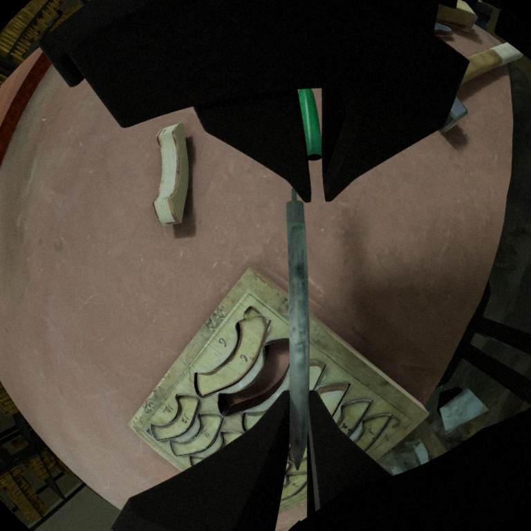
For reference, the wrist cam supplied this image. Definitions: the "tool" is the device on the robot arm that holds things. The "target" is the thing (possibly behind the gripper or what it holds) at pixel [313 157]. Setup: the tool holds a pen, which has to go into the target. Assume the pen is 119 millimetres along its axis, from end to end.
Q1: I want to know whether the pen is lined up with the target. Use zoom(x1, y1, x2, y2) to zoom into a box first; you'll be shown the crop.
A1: zoom(180, 70, 390, 280)
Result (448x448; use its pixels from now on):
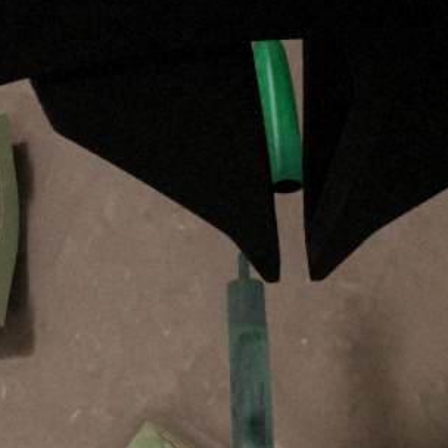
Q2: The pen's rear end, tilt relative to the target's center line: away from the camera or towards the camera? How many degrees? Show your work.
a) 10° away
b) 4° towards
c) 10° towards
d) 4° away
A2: If it were straight, the pen would be seen about 73° from end-on
It's seen about 63° from end-on
Its rear end leans 73 - 63 = 10° towards the camera, so its leading end points away from the camera
Answer: c
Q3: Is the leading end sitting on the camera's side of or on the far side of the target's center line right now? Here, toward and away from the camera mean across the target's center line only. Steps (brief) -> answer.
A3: Leading end at [242, 252], target at [286, 186]
Gap along the axis ≈ 21.0 mm
Pushed straight in, it lands at [235, 156]
Its miss has a component of 33.5 px towards the camera
Scale that way ≈ 1.91 px/mm
Offset = 33.5 / 1.91 = 17.5 mm
Answer: camera's side
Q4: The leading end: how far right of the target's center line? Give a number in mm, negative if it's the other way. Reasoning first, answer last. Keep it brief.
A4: Leading end at [242, 252], target at [286, 186]
Gap along the axis ≈ 21.0 mm
Pushed straight in, it lands at [235, 156]
Its miss has a component of 47.2 px left
Scale that way ≈ 4.58 px/mm
Offset = 47.2 / 4.58 = 10.3 mm
Answer: -10.3
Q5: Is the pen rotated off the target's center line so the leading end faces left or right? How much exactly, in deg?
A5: 0°
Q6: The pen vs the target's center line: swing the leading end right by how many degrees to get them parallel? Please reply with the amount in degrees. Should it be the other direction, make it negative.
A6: 0
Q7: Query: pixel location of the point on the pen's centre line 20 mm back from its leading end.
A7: [248, 350]
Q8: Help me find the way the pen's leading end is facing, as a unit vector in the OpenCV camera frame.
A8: [-0.02, -0.99, 0.16]
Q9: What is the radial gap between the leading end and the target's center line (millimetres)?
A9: 20.4
